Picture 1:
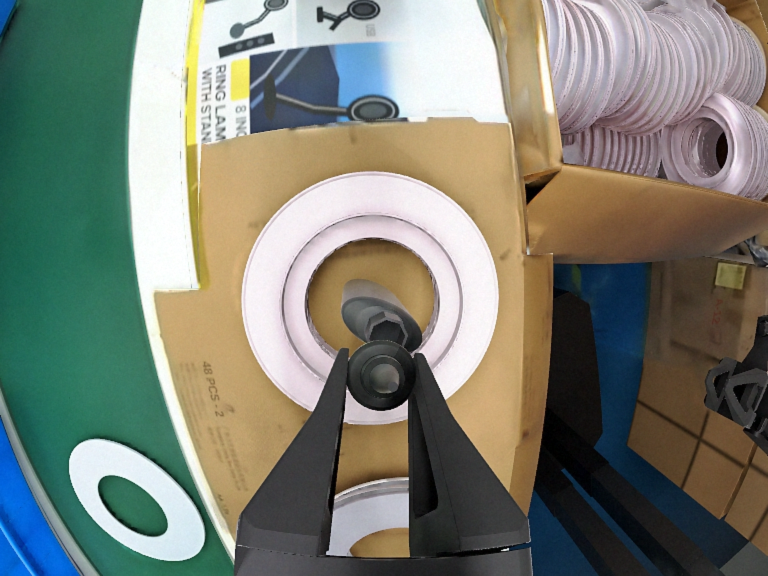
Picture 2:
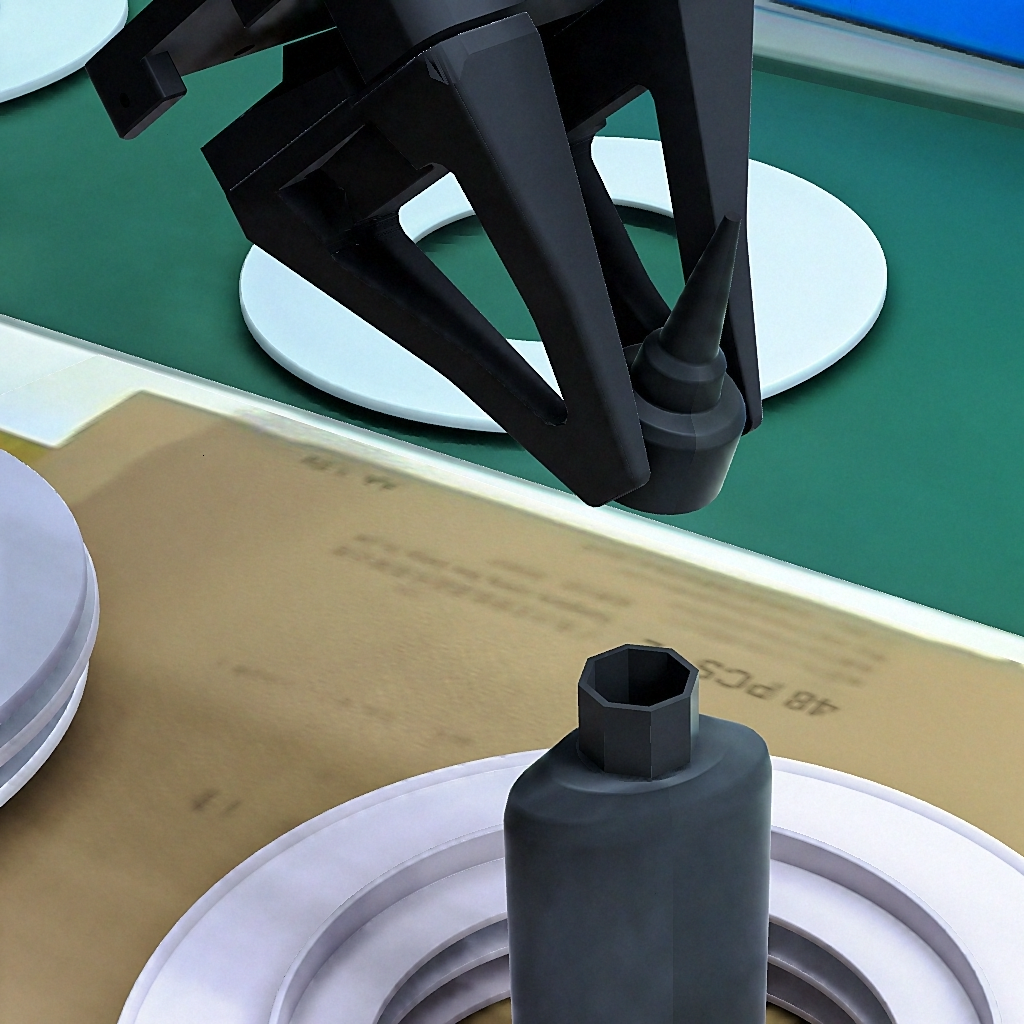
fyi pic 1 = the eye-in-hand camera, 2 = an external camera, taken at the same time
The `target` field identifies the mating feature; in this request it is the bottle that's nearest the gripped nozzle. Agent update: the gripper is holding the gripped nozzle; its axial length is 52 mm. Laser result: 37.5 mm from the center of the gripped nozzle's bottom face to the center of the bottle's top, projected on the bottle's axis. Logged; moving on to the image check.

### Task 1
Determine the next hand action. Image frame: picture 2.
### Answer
Swing the gripped nozzle's tail end 15° to the left and 11° further from the camera, pivoting on its leading end. Move the gripped nozzle 2 mm to the left and 8 mm nearer to the camera. Then slide it straight on.
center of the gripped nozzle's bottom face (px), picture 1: [378, 373]
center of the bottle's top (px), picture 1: [387, 337]
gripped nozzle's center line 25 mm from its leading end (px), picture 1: [384, 378]
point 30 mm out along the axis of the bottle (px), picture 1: [395, 357]
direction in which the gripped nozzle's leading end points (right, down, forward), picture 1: [-0.08, 0.17, 0.98]
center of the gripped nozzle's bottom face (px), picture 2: [647, 462]
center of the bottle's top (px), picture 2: [638, 677]
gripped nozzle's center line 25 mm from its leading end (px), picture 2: [686, 348]
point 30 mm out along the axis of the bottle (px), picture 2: [637, 526]
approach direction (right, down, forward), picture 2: [0.03, 0.86, 0.51]
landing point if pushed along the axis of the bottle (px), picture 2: [648, 650]
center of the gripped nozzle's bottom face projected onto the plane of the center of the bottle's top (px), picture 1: [372, 344]

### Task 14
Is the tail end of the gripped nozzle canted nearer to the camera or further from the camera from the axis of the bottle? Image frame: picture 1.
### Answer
nearer

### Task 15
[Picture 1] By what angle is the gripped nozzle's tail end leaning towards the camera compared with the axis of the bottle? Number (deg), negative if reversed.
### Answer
18
